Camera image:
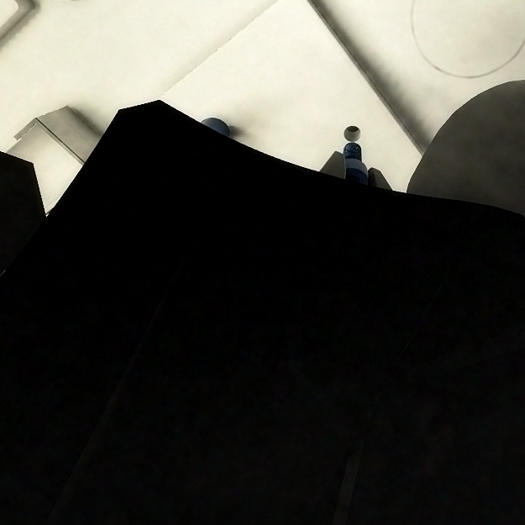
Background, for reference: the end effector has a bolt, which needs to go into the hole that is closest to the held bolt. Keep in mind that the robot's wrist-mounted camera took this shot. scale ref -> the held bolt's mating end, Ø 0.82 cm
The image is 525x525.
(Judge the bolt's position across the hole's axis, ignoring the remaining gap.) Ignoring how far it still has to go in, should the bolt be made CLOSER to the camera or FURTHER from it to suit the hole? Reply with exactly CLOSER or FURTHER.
FURTHER
